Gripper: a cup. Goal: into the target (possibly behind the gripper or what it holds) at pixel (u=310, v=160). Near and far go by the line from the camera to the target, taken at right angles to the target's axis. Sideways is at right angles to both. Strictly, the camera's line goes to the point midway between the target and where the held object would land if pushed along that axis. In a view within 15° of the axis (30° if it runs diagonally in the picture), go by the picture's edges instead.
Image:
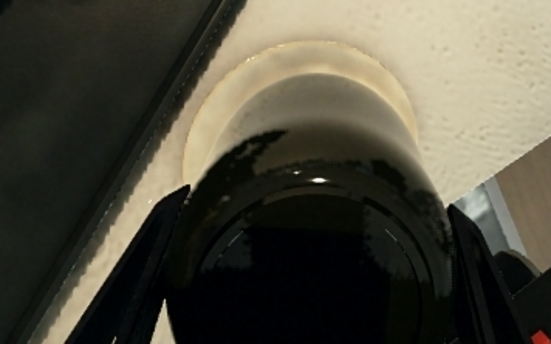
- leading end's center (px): [316, 170]
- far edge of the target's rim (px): [356, 245]
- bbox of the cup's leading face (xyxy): [217, 72, 412, 266]
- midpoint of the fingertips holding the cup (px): [317, 207]
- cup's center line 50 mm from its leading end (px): [315, 223]
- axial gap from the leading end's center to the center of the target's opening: 14.3 mm
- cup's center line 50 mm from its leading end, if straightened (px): [350, 232]
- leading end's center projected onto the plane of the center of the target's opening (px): [309, 157]

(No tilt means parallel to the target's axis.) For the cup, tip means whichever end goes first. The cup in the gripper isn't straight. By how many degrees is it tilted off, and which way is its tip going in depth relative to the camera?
11°, tip away from the camera

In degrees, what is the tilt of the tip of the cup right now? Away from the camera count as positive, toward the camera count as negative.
+11°

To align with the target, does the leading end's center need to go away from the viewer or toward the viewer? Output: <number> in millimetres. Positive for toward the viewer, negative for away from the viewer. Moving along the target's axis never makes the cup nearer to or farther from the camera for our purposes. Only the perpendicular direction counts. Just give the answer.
-1.4

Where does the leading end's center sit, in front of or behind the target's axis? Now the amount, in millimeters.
in front, 1.4 mm

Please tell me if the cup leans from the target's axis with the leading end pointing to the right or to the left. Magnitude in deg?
right, 10 deg

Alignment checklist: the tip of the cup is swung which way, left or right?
right
